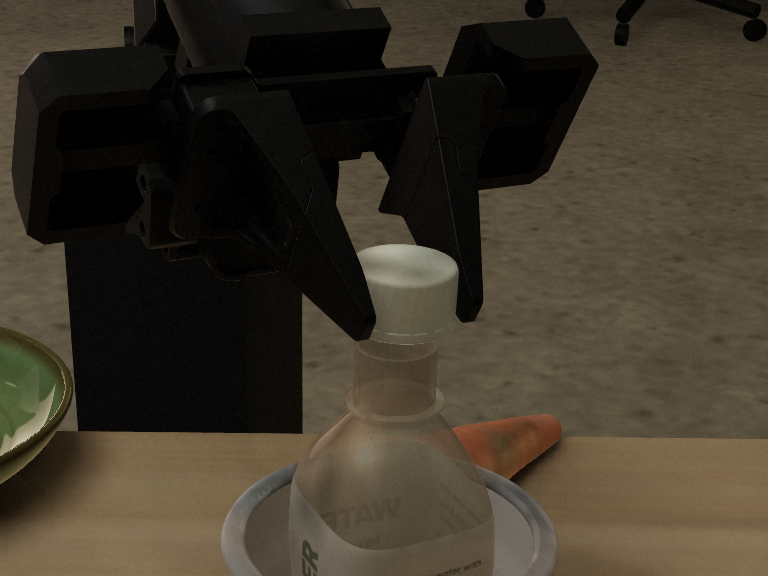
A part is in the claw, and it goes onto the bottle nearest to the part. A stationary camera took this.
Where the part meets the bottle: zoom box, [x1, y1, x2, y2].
[310, 230, 480, 400]
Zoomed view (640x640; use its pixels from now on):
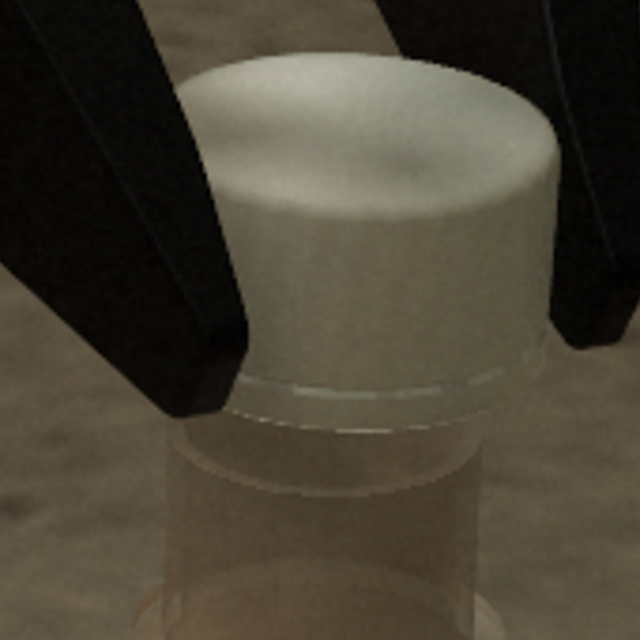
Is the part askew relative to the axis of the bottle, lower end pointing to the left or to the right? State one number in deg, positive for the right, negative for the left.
-1.6
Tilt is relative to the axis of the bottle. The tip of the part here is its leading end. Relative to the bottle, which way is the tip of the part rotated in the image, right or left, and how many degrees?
Left, 1.6 degrees
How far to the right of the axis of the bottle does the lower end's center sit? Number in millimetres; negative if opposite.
1.2
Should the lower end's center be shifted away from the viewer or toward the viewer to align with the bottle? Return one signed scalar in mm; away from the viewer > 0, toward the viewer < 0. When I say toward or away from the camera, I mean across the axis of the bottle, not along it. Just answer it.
-6.7
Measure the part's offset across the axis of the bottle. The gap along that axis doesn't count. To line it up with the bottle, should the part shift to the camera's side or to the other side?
the camera's side
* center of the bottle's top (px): [324, 425]
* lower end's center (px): [341, 345]
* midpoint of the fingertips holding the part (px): [404, 346]
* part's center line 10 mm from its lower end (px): [348, 229]
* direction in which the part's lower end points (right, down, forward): [-0.05, 0.92, 0.40]
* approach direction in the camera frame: [-0.02, 0.92, 0.39]
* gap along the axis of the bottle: 4.0 mm
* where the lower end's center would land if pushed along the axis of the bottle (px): [340, 390]
